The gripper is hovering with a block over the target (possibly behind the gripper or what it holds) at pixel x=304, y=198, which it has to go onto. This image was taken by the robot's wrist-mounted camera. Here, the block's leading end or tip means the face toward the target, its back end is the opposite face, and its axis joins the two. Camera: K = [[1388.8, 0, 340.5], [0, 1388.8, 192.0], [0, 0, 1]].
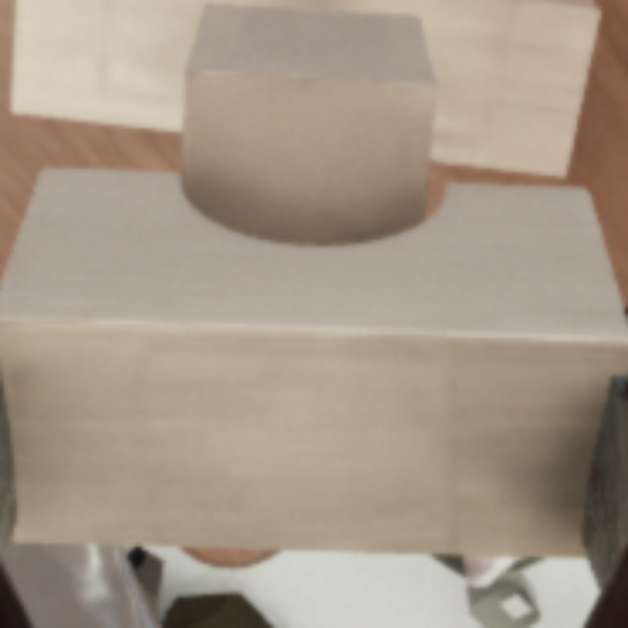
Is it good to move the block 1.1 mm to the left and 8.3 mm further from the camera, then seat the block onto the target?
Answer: No. That move goes the wrong way. Tilt the block's back end 9 deg nearer to the camera, pivoting on its leading end. Move the block 1.1 mm to the left and 8.3 mm nearer to the camera. Then guide it straight on.
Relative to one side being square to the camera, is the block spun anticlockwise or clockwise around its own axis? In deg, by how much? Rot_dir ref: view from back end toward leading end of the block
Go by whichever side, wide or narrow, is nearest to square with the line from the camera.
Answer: 1 deg clockwise
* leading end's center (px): (311, 281)
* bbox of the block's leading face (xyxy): [39, 164, 589, 387]
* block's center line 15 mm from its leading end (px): (309, 363)
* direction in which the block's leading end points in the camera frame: [0.00, -0.53, 0.85]
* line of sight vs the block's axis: 35 deg
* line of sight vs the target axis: 23 deg
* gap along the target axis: 5.1 mm
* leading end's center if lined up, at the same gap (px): (303, 216)
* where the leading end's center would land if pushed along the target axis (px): (311, 262)
